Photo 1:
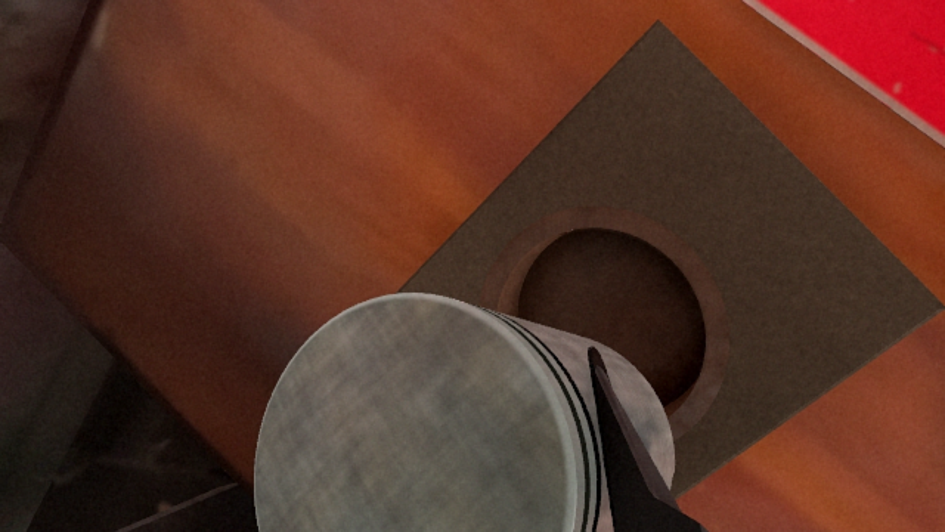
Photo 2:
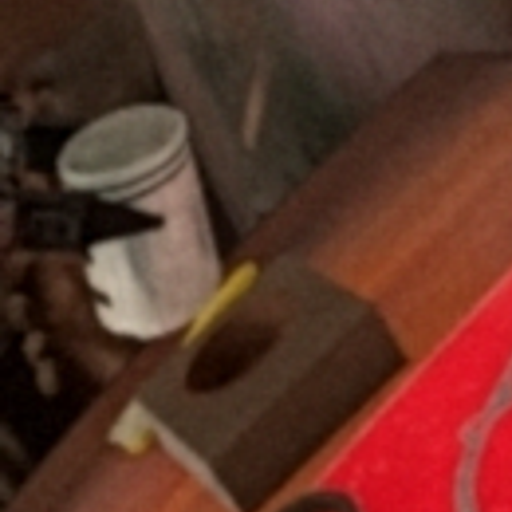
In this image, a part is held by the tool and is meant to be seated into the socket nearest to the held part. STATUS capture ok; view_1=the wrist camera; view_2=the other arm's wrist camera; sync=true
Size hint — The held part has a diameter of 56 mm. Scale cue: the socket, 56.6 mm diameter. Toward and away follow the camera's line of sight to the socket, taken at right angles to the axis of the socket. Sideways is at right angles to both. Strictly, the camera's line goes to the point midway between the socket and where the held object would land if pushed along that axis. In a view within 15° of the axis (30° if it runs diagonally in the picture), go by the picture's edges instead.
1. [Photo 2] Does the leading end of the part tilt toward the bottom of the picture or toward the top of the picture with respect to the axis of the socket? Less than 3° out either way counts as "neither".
Down

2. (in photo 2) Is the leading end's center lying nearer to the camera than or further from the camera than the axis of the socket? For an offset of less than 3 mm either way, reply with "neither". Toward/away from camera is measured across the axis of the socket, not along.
Further

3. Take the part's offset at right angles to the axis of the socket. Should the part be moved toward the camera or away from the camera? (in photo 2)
toward the camera
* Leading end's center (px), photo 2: [161, 298]
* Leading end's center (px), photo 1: [552, 454]
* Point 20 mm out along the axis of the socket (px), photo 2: [212, 306]
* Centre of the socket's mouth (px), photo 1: [594, 334]
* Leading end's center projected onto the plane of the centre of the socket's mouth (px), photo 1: [588, 411]
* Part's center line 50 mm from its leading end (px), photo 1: [454, 468]
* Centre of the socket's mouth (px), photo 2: [236, 345]

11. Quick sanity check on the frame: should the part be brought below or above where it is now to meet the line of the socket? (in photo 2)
Above

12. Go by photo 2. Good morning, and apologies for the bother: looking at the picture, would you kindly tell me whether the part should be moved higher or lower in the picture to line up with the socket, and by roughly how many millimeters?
Higher, by 16.5 mm

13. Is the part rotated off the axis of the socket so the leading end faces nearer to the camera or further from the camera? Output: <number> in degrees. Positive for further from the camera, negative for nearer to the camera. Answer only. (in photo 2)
8
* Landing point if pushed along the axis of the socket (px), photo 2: [200, 359]
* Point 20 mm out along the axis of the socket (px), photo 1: [574, 351]
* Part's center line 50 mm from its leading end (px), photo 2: [132, 185]
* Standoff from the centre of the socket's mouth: 32.1 mm
